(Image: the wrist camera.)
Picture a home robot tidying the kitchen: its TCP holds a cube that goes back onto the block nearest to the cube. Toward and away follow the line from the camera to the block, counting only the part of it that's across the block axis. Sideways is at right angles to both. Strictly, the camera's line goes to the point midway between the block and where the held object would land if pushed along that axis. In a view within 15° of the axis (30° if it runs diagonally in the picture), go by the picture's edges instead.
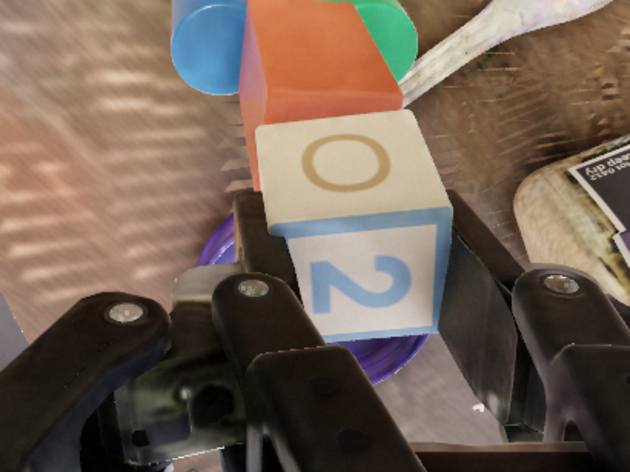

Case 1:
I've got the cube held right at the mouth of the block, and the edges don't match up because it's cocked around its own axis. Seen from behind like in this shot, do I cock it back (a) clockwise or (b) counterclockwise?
a
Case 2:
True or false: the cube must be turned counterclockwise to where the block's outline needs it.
False
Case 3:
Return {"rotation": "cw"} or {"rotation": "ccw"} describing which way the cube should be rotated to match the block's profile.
{"rotation": "cw"}
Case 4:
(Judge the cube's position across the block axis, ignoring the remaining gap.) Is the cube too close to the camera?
Yes.
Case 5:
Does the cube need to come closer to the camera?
No.
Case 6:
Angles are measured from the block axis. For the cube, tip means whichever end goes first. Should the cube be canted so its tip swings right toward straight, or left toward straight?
Left
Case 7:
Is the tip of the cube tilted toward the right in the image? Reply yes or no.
yes
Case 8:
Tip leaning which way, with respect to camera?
Toward the camera.
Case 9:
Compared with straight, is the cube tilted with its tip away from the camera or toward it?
It's tilted with its tip toward the camera.
